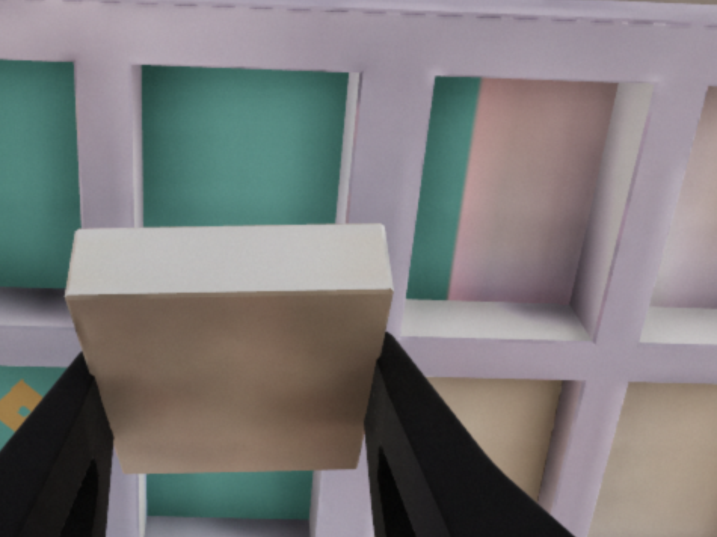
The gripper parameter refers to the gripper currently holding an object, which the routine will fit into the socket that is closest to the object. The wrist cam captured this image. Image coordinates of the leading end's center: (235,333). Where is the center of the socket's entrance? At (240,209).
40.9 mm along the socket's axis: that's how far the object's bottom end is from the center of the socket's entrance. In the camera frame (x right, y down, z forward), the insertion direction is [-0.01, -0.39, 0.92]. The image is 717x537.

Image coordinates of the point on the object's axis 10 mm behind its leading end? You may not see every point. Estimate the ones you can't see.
(235,398)

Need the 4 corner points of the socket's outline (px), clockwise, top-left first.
(129,62), (361,71), (336,336), (134,330)

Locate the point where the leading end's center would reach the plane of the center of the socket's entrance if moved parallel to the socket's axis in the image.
(239,204)

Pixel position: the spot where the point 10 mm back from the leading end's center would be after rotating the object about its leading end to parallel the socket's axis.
(234,378)

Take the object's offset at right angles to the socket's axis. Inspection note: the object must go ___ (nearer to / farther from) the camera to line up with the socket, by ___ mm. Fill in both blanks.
Farther from, 1.2 mm

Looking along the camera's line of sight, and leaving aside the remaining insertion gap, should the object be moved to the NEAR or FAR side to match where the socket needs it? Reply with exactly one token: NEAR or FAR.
FAR

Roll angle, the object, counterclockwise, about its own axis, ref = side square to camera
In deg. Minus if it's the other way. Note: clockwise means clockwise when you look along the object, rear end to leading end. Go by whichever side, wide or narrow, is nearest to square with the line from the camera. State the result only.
2

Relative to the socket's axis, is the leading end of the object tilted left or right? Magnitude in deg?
left, 1°

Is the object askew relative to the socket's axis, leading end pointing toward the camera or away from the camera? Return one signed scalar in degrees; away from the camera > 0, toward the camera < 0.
-25

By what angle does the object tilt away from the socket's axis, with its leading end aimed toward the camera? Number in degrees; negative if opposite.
25

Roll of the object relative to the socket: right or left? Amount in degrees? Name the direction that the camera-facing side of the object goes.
left, 3°

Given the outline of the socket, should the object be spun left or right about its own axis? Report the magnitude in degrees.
right, 3°

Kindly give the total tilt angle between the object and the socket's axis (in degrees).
25°
